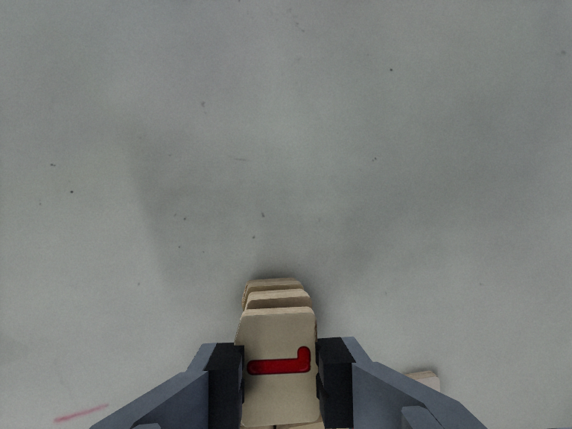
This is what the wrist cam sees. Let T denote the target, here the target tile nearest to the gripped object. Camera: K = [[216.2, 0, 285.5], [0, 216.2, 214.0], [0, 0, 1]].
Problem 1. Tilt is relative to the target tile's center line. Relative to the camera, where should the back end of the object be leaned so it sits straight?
Away from the camera

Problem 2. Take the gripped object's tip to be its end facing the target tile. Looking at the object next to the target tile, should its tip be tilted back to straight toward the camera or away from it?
Its tip should be tilted back toward the camera.

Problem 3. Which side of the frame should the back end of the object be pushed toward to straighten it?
Right

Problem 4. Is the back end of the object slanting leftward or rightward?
It slants leftward.

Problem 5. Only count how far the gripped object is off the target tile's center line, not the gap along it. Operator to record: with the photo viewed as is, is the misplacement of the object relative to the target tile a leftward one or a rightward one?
Leftward
